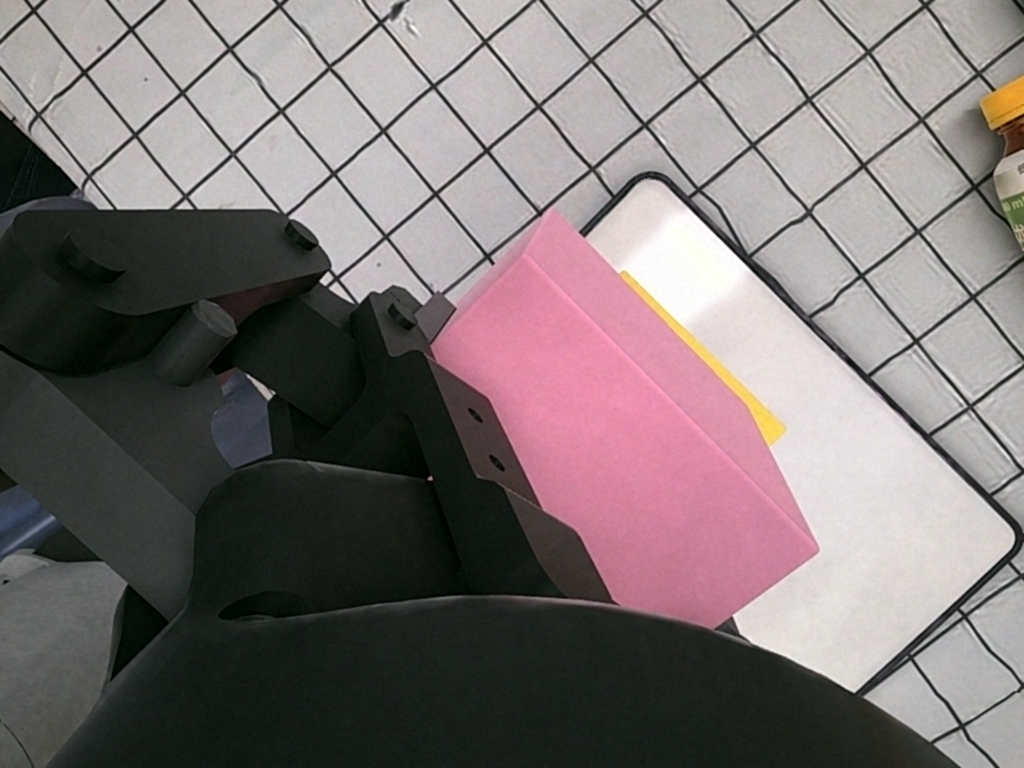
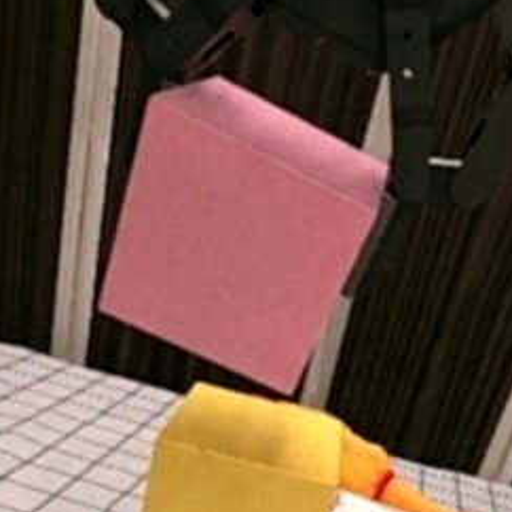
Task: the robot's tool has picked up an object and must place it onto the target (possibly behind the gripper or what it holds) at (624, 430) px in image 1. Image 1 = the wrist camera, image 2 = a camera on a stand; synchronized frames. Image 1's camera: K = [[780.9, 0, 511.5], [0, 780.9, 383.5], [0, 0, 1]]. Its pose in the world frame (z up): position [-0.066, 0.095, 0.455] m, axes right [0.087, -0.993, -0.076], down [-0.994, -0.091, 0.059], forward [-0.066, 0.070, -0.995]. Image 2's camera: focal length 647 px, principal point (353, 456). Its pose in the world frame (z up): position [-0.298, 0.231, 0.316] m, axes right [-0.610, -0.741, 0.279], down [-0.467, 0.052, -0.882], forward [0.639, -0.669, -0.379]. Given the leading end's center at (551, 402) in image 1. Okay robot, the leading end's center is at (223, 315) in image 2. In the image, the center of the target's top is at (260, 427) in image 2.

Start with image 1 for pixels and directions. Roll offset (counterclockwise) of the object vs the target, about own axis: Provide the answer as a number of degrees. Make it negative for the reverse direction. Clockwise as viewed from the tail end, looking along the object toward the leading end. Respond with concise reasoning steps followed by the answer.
Across its leading end, its midline runs from (452, 306) to (644, 493)
Matched to the target, that would run from (450, 308) to (646, 491)
So it's rolled about 1° clockwise
Answer: -1

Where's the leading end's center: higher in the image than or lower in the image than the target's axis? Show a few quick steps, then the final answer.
Leading end at (551, 402), target at (624, 430)
Gap along the axis ≈ 43.7 mm
Pushed straight on, it lands at (554, 390)
Its miss has a component of 38.9 px up in the image
Scale that way ≈ 3.21 px/mm
Offset = 38.9 / 3.21 = 12.1 mm
Answer: Higher

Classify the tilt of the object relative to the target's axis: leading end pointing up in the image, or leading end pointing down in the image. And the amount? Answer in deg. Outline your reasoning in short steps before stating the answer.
Leading end at (551, 402)
30 mm back along its center line: (542, 449)
If it were straight, that would be at (547, 414)
The difference has a component of 36.2 px down in the image
At about 4.56 px/mm, that's 36.2 / 4.56 = 7.9 mm
Its tail end leans asin(7.9 / 30) = 15° that way, so its leading end points up in the image
Answer: 15° up

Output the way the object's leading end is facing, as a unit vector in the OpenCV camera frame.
[0.11, -0.32, 0.94]

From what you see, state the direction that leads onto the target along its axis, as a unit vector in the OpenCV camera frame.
[0.08, -0.06, 1.00]

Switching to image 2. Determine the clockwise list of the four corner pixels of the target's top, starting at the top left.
(196, 381), (342, 420), (339, 485), (153, 436)

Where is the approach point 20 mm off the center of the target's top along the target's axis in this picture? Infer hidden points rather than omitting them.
(271, 384)

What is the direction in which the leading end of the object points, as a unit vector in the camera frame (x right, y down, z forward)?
[-0.42, 0.72, 0.55]

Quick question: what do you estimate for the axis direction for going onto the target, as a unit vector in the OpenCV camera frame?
[-0.28, 0.88, 0.38]

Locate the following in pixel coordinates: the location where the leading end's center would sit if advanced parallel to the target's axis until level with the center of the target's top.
(201, 418)

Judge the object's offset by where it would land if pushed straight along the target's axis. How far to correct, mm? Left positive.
-24.3 mm
